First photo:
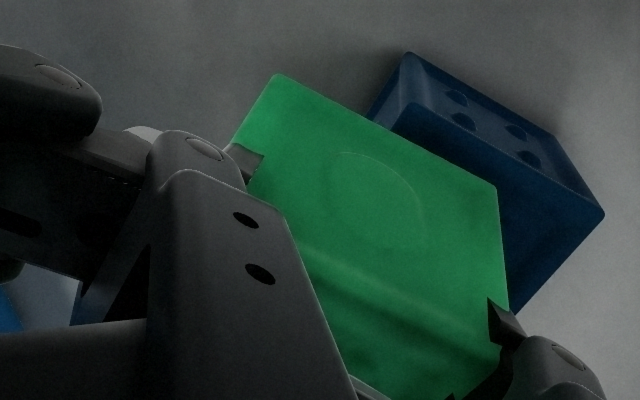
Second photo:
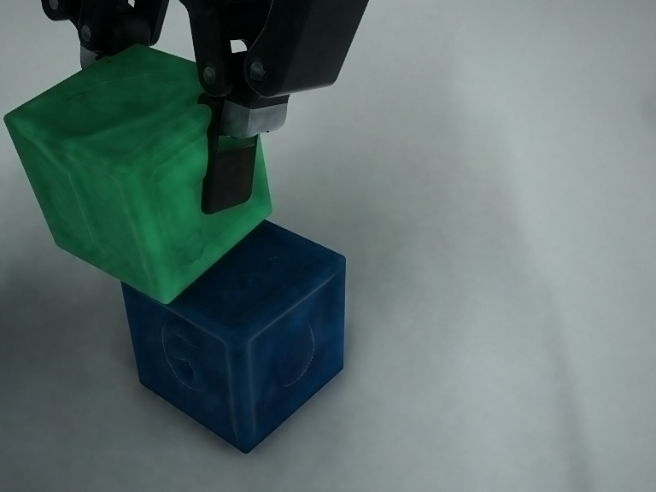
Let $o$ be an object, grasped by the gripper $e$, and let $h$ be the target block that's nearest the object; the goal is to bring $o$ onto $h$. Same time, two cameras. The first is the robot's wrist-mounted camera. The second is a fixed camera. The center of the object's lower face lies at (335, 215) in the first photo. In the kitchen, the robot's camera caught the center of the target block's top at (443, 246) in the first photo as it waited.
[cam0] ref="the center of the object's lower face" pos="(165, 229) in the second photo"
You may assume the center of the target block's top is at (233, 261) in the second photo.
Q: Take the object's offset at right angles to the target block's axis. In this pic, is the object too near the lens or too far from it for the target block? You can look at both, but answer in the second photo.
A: Too far
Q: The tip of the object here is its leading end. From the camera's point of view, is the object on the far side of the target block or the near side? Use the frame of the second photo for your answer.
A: The far side
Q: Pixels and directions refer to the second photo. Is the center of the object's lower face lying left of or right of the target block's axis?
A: left
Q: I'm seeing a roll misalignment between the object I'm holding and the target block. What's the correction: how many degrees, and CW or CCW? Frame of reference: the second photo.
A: 2° CW
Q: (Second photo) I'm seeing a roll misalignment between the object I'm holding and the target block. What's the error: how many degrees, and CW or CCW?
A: 2° CCW
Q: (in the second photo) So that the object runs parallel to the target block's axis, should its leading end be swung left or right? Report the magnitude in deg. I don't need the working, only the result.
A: 6° left
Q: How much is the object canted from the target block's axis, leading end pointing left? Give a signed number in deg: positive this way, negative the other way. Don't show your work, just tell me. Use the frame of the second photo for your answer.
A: -6
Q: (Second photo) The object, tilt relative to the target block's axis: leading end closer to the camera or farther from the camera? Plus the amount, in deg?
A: 6° farther
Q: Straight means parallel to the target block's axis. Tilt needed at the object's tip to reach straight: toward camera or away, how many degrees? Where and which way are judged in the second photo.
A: Toward, 6°
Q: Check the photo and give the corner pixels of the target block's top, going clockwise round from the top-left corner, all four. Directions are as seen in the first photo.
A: (408, 98), (610, 216), (471, 367), (294, 274)
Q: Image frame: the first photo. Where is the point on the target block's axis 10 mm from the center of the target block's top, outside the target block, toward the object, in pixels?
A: (446, 268)
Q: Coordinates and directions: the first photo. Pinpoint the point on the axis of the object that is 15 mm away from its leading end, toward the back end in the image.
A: (324, 254)
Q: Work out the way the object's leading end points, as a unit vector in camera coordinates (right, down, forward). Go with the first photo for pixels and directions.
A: [0.18, -0.54, 0.82]
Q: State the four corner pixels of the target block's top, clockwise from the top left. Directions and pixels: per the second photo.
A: (116, 268), (231, 200), (348, 255), (236, 339)
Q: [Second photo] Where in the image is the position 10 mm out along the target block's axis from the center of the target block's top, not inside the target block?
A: (232, 237)
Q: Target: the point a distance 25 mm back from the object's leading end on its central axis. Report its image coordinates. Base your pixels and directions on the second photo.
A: (149, 172)
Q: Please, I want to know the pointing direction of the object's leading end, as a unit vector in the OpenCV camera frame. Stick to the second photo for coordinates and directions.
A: [0.07, 0.74, 0.67]
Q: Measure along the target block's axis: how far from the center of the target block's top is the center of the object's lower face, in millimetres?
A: 3.7 mm
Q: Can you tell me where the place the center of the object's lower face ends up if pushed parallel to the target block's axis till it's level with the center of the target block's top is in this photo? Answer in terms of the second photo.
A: (167, 238)
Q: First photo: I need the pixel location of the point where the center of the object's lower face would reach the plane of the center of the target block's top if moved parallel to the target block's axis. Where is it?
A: (336, 208)
